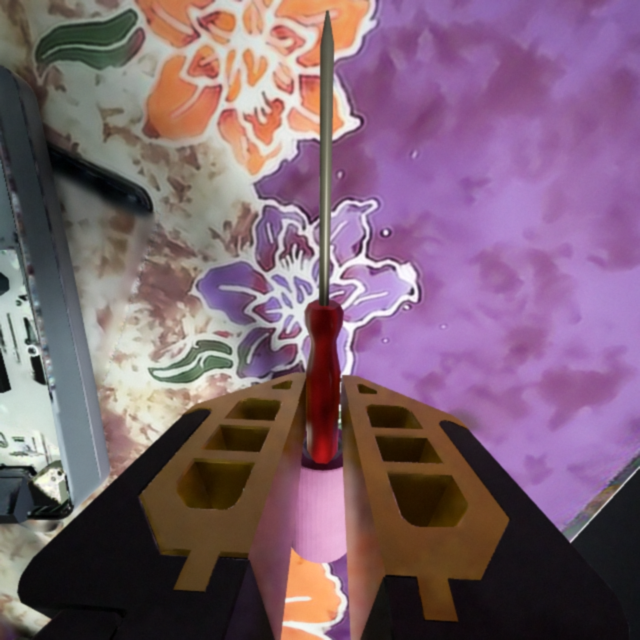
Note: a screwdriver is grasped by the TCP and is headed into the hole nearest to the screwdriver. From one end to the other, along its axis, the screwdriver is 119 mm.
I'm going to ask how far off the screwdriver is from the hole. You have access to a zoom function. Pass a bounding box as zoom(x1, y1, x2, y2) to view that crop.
zoom(210, 340, 420, 550)
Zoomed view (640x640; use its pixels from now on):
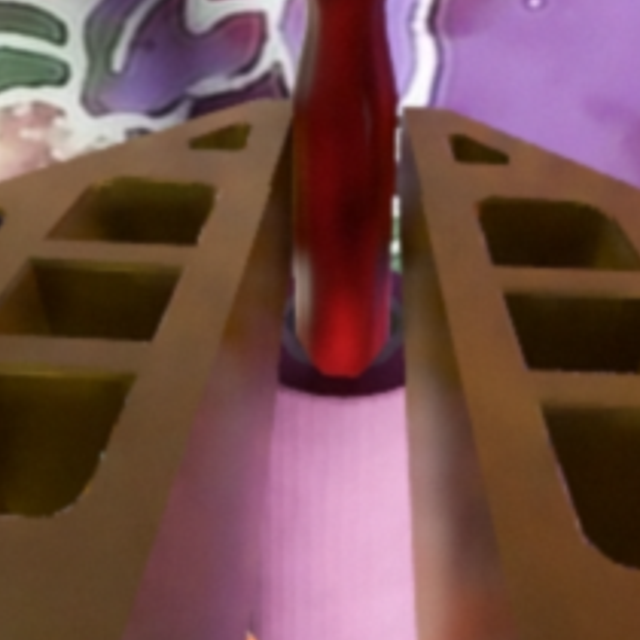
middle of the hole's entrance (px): (341, 321)
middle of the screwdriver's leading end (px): (342, 352)
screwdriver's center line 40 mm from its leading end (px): (345, 60)
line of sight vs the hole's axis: 54.2°
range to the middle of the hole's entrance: 12.3 cm
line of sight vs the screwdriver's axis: 41.3°
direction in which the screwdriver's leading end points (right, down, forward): [-0.01, 0.92, 0.39]
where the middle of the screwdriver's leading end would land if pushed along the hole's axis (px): (341, 372)
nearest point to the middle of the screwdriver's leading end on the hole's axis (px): (342, 303)

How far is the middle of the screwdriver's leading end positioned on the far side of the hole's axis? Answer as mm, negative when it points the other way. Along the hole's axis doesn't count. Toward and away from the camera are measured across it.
-9

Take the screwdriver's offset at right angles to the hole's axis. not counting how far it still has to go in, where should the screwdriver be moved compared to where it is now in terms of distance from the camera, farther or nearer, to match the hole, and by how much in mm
farther, 9 mm

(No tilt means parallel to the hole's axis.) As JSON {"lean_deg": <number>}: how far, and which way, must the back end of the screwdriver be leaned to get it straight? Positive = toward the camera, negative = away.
{"lean_deg": -11.1}

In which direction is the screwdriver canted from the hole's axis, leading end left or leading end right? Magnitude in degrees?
right, 0.3°
